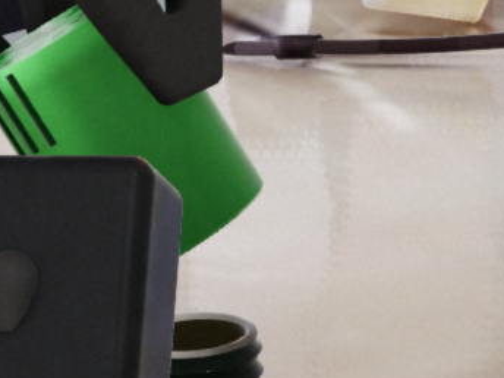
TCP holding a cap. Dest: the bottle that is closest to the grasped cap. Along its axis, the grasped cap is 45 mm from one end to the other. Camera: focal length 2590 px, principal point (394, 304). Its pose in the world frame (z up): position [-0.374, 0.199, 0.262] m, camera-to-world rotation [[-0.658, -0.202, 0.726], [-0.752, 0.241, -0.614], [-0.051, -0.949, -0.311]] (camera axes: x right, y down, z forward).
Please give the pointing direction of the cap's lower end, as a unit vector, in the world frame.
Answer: [-0.31, -0.34, -0.89]

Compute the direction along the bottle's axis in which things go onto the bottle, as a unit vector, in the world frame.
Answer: [0.00, 0.00, -1.00]

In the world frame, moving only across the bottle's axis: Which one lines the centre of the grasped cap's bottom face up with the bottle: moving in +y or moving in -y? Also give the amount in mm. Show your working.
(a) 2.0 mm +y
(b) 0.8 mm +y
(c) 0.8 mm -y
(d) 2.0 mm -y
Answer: Move right ≈ 0.5 mm, along [-0.58, -0.81, 0.00]
Move away from the camera ≈ 0.7 mm, along [0.81, -0.58, 0.00]
y: 0.5 × -0.81 + 0.7 × -0.58 = -0.8 mm
Answer: c

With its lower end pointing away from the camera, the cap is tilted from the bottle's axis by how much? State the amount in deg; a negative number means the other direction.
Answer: -3

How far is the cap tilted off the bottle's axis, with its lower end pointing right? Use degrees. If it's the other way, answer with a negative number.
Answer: +27

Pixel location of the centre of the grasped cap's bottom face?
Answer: (181, 232)

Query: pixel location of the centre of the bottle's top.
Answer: (192, 331)

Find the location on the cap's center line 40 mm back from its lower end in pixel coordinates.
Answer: (68, 53)

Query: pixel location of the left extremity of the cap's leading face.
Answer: (99, 281)

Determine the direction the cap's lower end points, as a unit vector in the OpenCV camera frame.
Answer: [0.50, 0.82, 0.26]

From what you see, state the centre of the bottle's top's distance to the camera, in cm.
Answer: 49.9 cm

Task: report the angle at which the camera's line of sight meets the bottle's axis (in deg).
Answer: 72°

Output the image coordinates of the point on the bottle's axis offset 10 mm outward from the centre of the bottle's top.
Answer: (188, 282)

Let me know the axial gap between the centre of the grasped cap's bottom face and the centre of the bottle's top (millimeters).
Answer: 20.1 mm

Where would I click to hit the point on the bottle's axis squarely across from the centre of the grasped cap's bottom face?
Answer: (184, 231)

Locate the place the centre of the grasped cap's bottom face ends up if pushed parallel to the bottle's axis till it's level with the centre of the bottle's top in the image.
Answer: (189, 332)

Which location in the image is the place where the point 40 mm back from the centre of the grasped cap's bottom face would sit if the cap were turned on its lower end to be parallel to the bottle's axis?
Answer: (165, 25)
